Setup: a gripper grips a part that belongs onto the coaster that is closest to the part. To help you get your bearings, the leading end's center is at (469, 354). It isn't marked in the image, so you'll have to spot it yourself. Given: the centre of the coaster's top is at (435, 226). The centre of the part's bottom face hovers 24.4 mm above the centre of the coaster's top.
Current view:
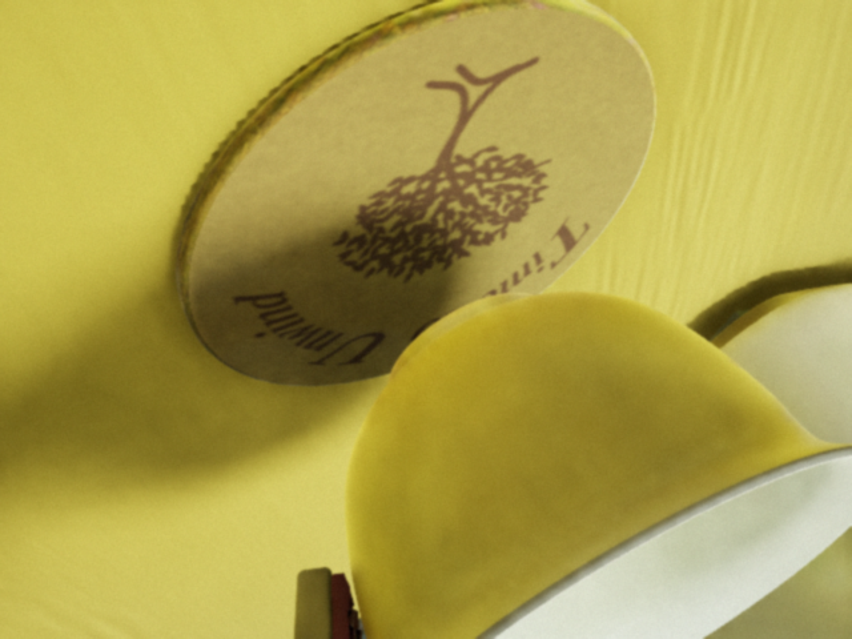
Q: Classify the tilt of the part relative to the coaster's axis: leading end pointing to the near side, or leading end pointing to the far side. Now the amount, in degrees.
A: 1 degree to the far side
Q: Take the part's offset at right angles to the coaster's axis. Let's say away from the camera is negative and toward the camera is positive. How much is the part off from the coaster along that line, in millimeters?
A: -5 mm
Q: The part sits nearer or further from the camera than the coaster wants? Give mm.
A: Further, 5 mm.
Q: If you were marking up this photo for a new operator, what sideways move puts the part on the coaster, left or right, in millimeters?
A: Right, 7 mm
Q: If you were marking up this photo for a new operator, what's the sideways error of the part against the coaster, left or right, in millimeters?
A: Left, 7 mm
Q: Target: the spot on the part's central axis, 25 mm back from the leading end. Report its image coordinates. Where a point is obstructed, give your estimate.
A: (538, 466)
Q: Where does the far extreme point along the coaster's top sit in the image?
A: (494, 328)
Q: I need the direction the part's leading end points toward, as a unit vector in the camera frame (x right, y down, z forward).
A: [-0.44, -0.74, 0.51]
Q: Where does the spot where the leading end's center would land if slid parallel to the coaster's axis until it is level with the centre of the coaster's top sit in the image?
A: (411, 258)
